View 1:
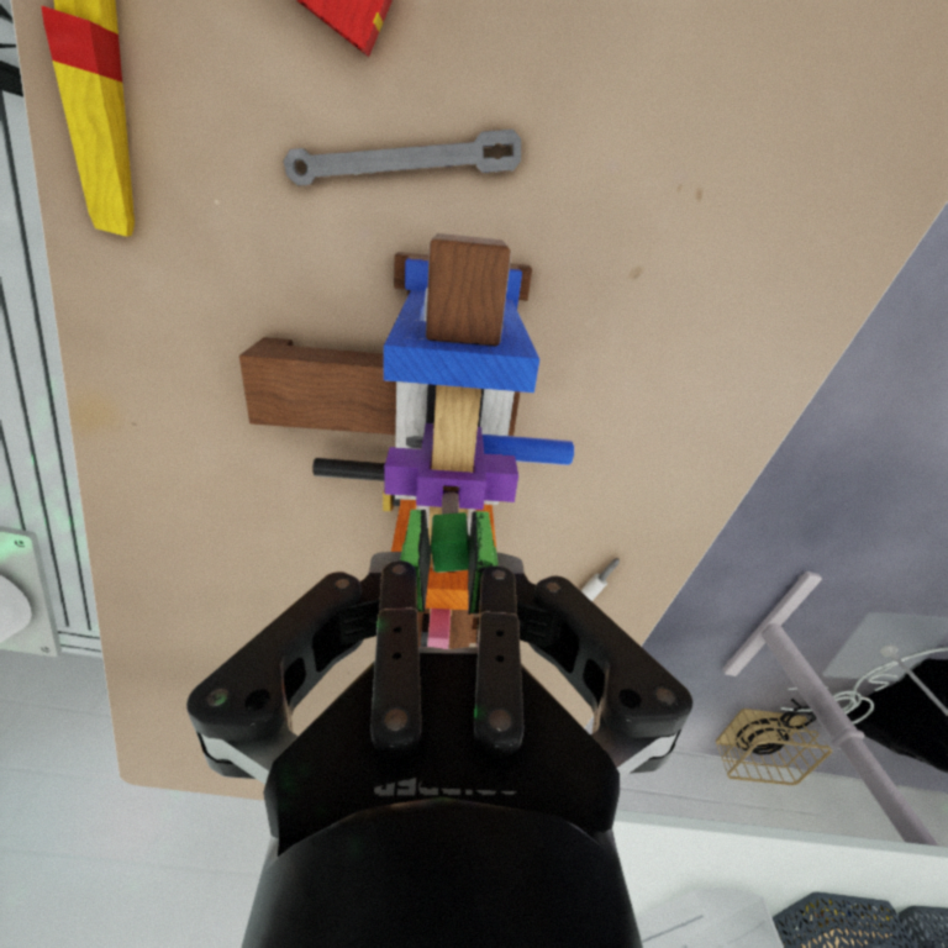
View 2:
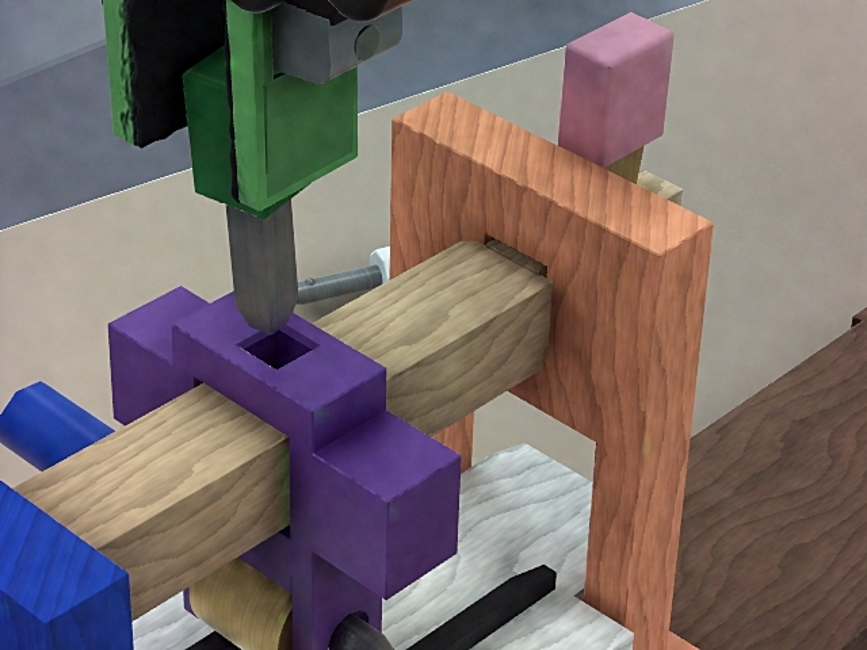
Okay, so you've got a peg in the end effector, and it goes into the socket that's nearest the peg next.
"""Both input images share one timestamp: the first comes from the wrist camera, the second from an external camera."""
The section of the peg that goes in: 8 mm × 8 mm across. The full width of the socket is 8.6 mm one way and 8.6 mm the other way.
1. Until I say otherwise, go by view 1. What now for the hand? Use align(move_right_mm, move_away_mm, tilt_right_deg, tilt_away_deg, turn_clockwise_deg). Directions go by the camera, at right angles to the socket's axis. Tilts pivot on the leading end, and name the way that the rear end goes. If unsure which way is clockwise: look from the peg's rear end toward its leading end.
align(0.0, 2.1, -1, 3, 9)

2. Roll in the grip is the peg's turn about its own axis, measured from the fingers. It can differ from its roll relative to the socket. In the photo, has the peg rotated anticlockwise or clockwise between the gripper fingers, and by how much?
It has rotated 7.3° anticlockwise between the fingers.

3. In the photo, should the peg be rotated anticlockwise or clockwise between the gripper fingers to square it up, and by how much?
It should be rotated 7.3° clockwise between the fingers.

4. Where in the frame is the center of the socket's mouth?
x=450, y=493

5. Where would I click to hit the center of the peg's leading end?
x=450, y=496

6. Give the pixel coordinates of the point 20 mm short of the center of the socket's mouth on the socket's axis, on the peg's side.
x=450, y=516

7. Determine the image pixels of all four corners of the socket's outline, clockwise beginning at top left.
x=442, y=485, x=460, y=487, x=459, y=501, x=441, y=500

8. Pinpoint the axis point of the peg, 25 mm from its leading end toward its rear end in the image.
x=450, y=522

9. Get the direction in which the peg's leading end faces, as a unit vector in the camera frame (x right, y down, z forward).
[-0.05, -0.46, 0.89]

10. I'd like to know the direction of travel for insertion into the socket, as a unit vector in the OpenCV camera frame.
[-0.02, -0.51, 0.86]

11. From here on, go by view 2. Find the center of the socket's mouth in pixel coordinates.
x=277, y=345

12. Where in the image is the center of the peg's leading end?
x=269, y=324

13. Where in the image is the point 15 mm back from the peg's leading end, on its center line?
x=262, y=253

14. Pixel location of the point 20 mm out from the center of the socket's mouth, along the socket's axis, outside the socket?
x=276, y=248

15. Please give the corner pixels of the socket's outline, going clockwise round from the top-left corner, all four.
x=239, y=344, x=279, y=323, x=315, y=345, x=276, y=367

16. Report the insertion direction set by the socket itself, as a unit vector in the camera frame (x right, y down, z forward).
[-0.02, 0.82, 0.58]

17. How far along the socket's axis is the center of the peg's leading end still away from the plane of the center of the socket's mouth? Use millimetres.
5.5 mm

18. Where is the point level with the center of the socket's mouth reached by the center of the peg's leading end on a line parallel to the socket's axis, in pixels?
x=269, y=350

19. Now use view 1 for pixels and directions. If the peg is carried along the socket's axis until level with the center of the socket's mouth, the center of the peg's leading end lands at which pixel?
x=450, y=490
